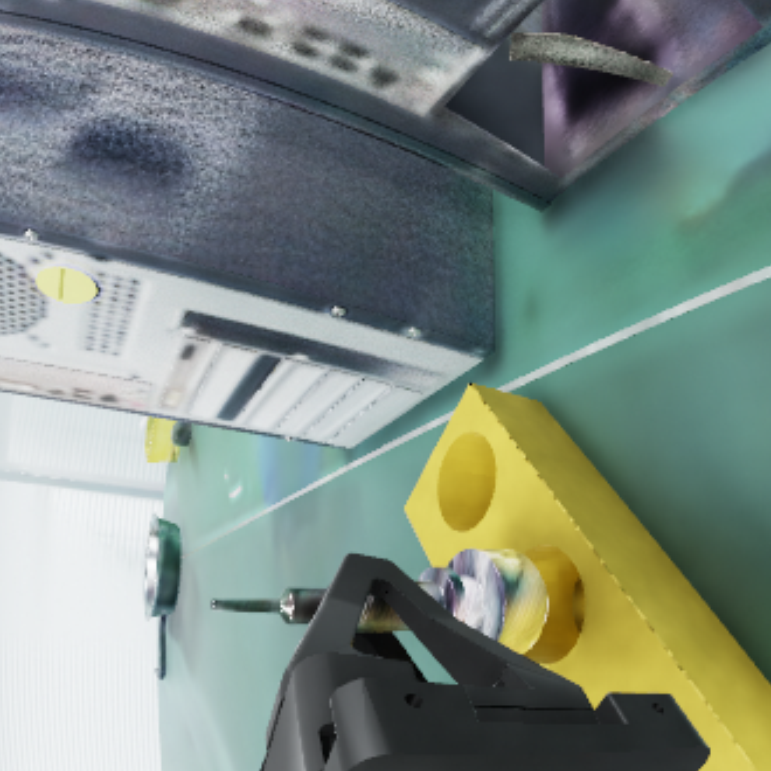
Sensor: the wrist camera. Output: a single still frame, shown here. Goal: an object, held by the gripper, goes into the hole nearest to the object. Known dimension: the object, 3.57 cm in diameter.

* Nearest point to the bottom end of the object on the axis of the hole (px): (530, 604)
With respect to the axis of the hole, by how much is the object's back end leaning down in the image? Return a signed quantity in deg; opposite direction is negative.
+1.5
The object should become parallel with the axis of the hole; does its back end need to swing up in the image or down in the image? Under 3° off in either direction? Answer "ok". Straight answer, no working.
ok
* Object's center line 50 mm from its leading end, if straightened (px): (395, 601)
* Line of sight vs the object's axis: 48.0°
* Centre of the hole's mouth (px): (541, 604)
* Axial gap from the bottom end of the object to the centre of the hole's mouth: 5.0 mm
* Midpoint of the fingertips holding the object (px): (358, 582)
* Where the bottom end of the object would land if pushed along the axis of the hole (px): (534, 602)
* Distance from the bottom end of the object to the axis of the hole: 4.0 mm
